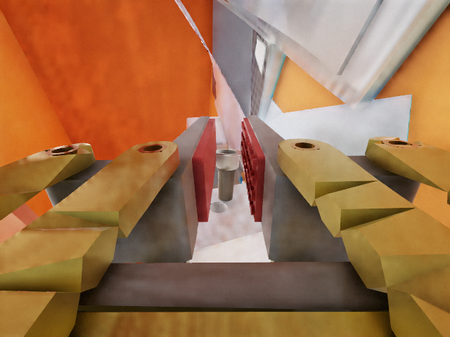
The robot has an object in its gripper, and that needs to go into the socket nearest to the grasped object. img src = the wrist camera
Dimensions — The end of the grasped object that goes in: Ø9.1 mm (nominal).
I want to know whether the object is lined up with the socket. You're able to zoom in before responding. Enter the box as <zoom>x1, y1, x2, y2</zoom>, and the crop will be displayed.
<zoom>180, 130, 280, 230</zoom>
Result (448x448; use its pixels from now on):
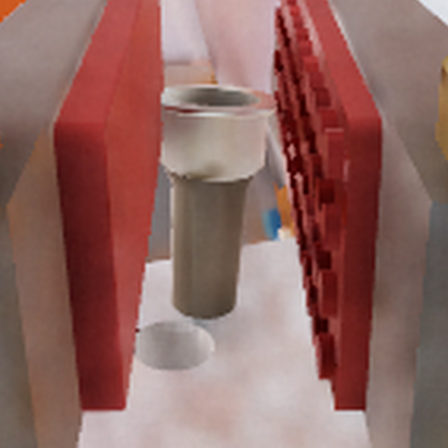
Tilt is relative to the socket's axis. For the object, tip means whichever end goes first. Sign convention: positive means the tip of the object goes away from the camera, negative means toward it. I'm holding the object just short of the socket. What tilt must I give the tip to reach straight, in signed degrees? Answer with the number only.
9
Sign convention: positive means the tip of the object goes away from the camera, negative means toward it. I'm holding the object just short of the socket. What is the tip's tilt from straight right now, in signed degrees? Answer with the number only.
-9
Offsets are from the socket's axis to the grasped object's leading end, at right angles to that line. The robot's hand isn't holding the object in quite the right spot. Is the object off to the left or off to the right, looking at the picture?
It's off to the right.
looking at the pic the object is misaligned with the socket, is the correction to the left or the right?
to the left
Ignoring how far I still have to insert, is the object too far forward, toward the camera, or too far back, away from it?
It's too far back.
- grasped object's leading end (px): [203, 307]
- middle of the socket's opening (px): [172, 344]
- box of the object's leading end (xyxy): [170, 293, 235, 321]
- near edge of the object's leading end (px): [203, 321]
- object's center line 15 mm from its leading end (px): [209, 195]
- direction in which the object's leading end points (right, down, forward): [-0.05, 0.96, 0.29]
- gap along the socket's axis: 2.3 mm
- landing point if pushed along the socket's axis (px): [202, 321]
